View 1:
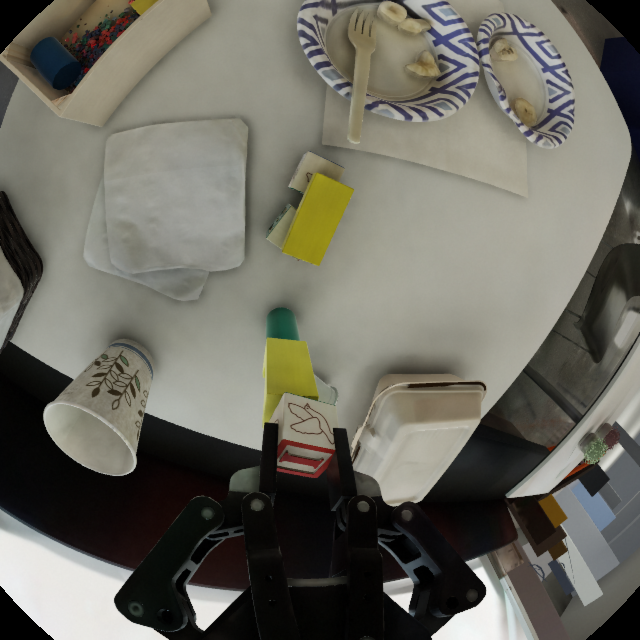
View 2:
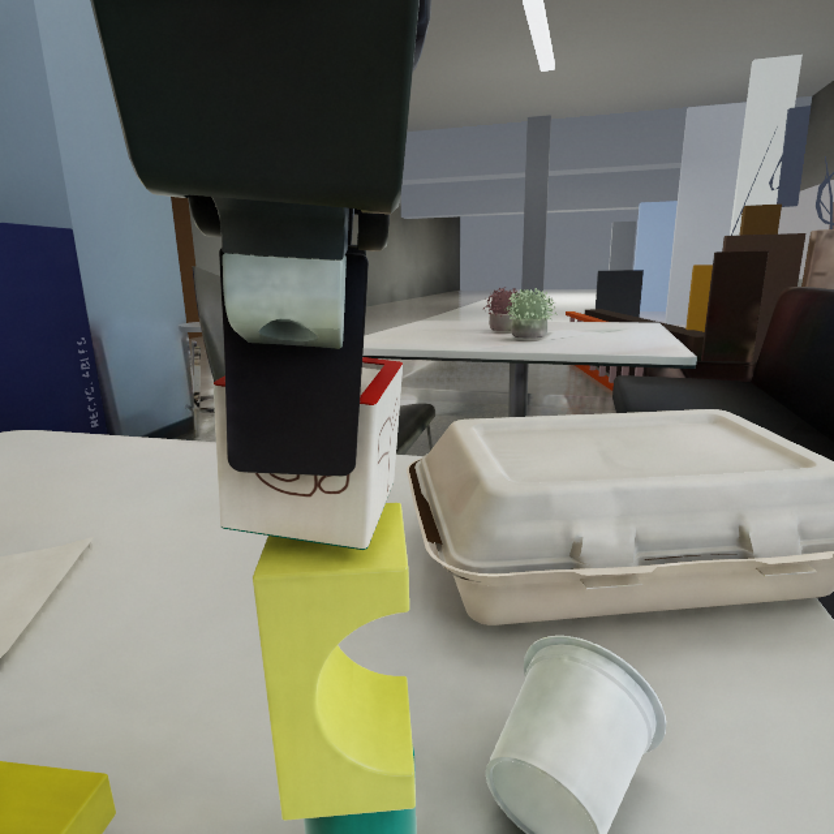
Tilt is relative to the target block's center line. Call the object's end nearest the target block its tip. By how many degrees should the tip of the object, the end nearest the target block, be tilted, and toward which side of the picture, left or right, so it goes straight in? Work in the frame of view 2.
4.8° to the right

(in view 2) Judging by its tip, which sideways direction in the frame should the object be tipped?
Right

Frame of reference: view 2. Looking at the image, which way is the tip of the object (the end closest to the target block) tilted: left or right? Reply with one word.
left

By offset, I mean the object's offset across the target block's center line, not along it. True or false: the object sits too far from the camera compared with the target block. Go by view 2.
True

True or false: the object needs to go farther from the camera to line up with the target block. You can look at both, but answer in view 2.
False

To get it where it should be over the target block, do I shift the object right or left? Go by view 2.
right

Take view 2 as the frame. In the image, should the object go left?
No

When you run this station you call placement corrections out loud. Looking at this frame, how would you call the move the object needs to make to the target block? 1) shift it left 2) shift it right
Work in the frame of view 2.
2

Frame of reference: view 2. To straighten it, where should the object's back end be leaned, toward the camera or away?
It should be leaned away from the camera.

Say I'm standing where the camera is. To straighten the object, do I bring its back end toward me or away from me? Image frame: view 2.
Away

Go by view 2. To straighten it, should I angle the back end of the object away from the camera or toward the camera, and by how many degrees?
Away from the camera, 5.9 degrees

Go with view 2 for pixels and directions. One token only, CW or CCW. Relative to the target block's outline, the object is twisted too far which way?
CW
